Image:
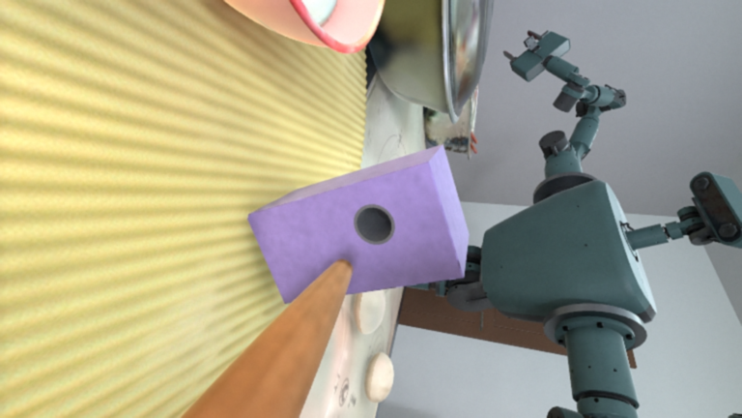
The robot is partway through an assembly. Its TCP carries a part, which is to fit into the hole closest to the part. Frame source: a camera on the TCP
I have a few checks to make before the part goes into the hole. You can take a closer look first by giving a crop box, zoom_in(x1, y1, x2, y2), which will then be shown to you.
zoom_in(230, 170, 440, 380)
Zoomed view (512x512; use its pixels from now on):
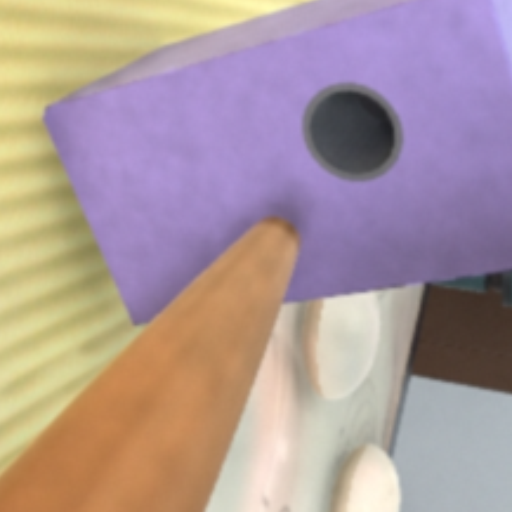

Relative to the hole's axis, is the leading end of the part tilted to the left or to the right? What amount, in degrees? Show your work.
Leading end at x=278, y=236
30 mm back along its center line: x=195, y=364
If it were straight, that would be at x=187, y=349
The difference has a component of 7.6 px to the right
At about 7.27 px/mm, that's 7.6 / 7.27 = 1.0 mm
Its rear end leans asin(1.0 / 30) = 2° that way, so its leading end points to the left
=> left, 2°

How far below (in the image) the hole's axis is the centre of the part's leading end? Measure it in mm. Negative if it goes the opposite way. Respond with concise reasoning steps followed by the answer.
Leading end at x=278, y=236, hole at x=351, y=133
Gap along the axis ≈ 30.1 mm
Pushed straight in, it lands at x=338, y=162
Its miss has a component of 31.1 px toward the bottom of the picture
Scale that way ≈ 4.84 px/mm
Offset = 31.1 / 4.84 = 6.4 mm
=> +6.4

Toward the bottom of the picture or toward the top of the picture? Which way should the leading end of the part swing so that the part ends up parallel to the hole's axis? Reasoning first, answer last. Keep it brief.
Leading end at x=278, y=236
30 mm back along its center line: x=195, y=364
If it were straight, that would be at x=187, y=349
The difference has a component of 14.0 px toward the bottom of the picture
At about 6.65 px/mm, that's 14.0 / 6.65 = 2.1 mm
Its rear end leans asin(2.1 / 30) = 4° that way, so its leading end points toward the top of the picture
=> down

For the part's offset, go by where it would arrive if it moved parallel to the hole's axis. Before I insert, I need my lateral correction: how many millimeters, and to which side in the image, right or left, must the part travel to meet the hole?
2.7 mm, right

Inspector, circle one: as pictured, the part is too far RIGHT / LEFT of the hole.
Left
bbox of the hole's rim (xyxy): [309, 90, 394, 174]
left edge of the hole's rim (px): x=309, y=127
